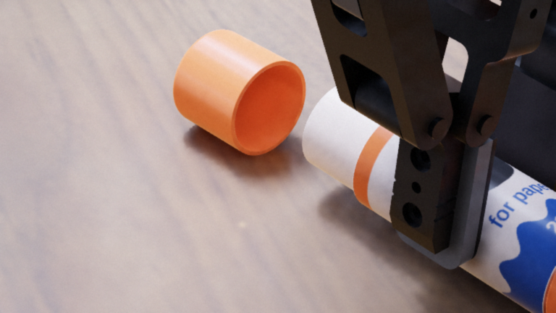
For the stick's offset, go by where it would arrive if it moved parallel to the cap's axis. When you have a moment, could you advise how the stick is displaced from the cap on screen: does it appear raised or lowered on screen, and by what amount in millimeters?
Raised, 5 mm
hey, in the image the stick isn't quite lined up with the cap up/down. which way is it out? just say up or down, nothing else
up
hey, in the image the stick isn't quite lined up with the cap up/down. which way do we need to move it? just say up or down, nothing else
down
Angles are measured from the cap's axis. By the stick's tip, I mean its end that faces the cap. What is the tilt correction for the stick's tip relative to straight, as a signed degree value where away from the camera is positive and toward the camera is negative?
+3°
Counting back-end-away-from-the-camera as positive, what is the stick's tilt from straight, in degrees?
3 degrees
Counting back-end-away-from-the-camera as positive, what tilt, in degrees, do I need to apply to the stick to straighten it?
-3 degrees
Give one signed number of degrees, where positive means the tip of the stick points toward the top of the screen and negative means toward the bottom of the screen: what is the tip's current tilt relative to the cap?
2
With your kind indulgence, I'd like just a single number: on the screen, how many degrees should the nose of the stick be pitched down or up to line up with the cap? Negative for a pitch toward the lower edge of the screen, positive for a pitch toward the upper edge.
-2°
